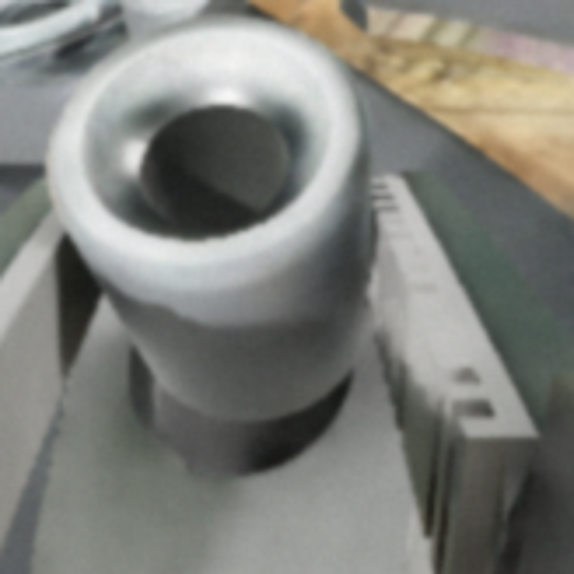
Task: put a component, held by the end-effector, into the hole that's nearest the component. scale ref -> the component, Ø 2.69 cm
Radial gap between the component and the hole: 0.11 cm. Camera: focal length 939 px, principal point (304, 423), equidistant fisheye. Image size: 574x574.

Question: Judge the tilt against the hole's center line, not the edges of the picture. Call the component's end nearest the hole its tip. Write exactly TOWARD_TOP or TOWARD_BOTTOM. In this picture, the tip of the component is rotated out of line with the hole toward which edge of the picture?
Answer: TOWARD_BOTTOM
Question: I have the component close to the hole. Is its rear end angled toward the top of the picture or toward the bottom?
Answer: Top
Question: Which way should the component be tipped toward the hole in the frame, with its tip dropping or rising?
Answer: rising
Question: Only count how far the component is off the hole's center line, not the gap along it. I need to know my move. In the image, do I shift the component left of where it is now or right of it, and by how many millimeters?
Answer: Left of it, 4.4 mm
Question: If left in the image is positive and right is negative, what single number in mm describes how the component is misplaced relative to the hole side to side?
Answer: -4.4 mm
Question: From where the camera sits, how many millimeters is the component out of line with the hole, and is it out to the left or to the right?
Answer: 4.4 mm, to the right
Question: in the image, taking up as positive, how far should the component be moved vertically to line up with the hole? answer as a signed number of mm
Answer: -2.9 mm
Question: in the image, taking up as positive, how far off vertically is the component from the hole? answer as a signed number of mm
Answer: +2.9 mm
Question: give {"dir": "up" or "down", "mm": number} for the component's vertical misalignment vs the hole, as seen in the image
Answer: {"dir": "up", "mm": 2.9}
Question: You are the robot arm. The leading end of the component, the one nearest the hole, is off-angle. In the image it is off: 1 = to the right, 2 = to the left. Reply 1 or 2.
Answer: 2
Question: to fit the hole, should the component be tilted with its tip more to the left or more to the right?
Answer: right
